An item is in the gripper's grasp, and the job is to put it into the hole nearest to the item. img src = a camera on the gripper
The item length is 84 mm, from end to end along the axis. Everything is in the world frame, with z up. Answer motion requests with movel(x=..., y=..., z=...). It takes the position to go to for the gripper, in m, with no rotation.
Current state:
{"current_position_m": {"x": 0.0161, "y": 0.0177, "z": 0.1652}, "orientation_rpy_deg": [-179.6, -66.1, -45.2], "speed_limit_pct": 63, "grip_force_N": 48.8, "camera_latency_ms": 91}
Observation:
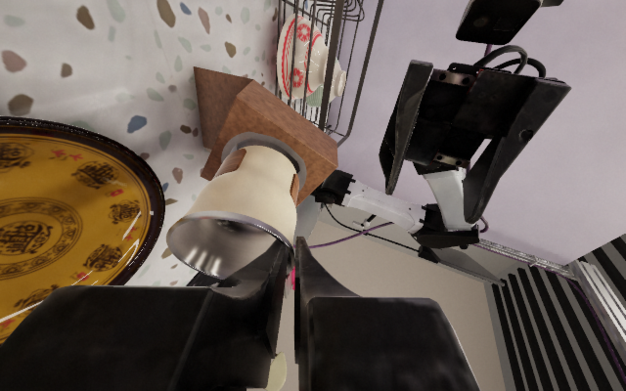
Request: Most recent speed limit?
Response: 63%
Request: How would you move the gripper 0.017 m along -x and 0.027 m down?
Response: movel(x=-0.0009, y=0.0177, z=0.1382)
